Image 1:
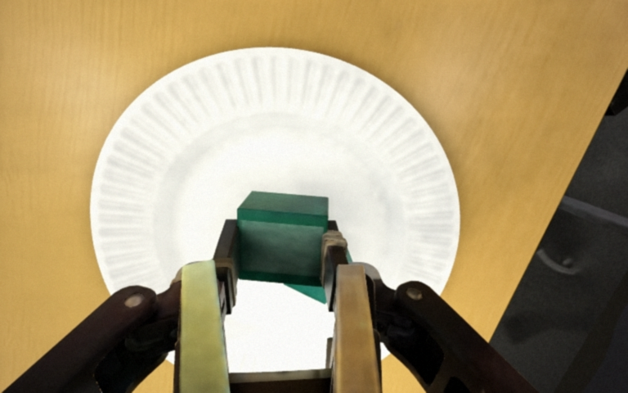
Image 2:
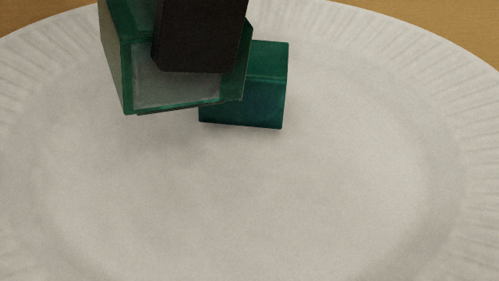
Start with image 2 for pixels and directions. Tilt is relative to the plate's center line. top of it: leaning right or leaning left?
right

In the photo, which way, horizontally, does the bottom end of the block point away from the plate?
Left

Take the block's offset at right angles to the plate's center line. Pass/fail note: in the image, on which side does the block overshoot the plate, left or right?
Left

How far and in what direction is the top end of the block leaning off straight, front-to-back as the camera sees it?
5° toward the camera

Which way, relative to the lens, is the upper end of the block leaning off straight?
Toward the lens

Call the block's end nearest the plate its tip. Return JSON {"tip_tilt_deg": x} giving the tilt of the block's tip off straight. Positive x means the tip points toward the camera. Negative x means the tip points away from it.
{"tip_tilt_deg": -5}
